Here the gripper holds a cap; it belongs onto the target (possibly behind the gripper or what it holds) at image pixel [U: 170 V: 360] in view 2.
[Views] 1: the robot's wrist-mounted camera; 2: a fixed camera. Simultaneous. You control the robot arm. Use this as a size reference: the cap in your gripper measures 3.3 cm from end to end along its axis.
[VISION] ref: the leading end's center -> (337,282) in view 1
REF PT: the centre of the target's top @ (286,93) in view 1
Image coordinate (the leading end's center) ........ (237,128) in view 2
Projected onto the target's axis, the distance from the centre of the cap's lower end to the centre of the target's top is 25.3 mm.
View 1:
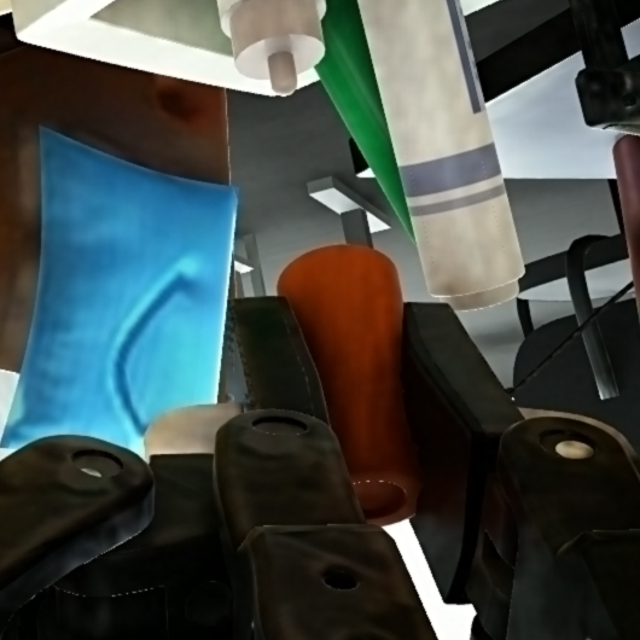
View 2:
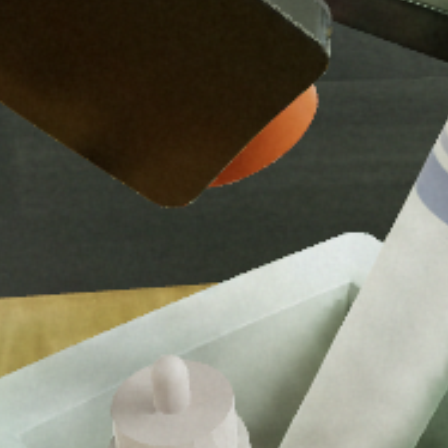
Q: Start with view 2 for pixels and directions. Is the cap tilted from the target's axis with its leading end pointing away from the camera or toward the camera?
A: Away
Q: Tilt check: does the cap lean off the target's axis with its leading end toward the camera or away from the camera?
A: Away
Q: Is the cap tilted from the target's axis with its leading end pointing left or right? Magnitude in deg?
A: Right, 28.0°
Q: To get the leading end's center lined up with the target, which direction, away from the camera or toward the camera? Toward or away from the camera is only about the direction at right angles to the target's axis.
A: Toward
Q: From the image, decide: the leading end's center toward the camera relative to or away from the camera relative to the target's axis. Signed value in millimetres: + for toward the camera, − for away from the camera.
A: -2.1
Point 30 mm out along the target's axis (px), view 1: (329,313)
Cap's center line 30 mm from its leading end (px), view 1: (365,479)
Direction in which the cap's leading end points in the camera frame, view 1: [0.01, -0.78, 0.62]
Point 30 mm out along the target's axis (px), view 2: (185,91)
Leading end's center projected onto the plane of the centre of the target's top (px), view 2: (220,348)
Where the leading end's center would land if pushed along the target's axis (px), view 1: (301,102)
